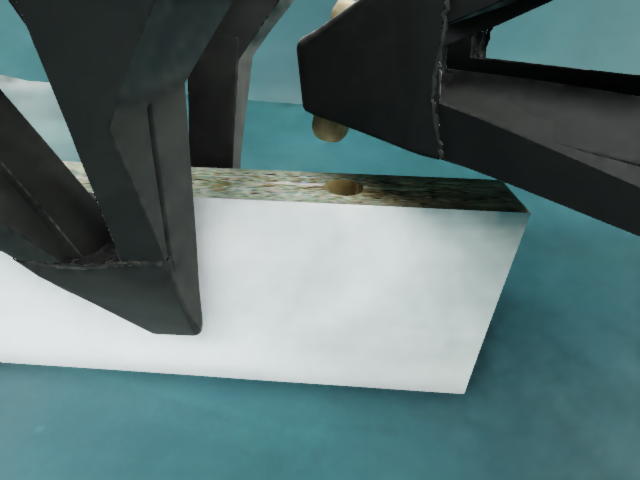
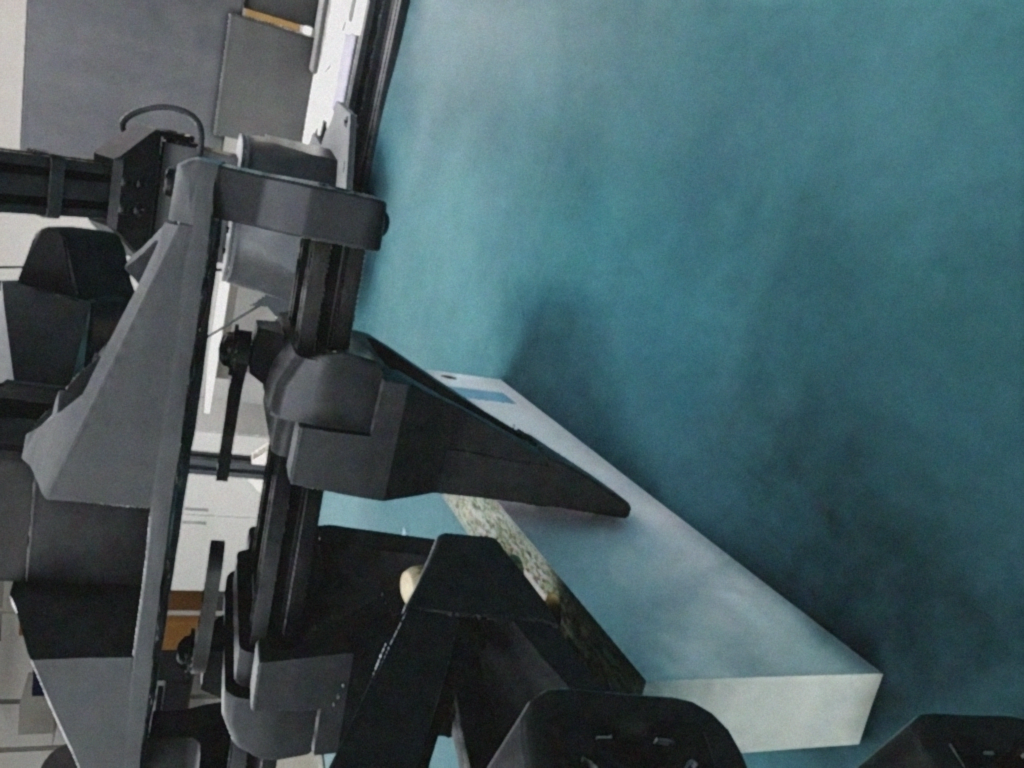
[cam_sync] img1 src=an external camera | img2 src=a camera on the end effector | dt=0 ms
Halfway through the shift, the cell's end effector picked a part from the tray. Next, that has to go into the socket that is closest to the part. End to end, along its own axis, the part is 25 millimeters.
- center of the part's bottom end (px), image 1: [328, 136]
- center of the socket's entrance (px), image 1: [343, 187]
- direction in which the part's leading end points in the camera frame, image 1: [-0.18, 0.77, 0.61]
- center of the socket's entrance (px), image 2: [552, 611]
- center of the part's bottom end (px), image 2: [517, 569]
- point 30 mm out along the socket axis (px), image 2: [413, 610]
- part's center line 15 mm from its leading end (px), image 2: [451, 580]
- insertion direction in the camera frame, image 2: [0.91, 0.12, 0.39]
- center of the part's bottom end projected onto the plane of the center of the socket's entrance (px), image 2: [553, 571]
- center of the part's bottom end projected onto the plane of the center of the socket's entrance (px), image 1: [327, 173]
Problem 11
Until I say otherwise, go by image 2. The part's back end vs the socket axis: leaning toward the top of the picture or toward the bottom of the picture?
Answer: down
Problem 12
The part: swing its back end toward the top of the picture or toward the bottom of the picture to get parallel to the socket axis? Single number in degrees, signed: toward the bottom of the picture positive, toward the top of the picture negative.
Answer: -9
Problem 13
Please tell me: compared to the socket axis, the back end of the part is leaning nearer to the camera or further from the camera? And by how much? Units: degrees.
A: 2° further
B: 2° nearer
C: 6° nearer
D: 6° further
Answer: C
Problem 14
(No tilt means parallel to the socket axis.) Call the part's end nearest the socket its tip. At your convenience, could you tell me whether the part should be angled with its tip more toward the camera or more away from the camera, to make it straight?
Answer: Toward
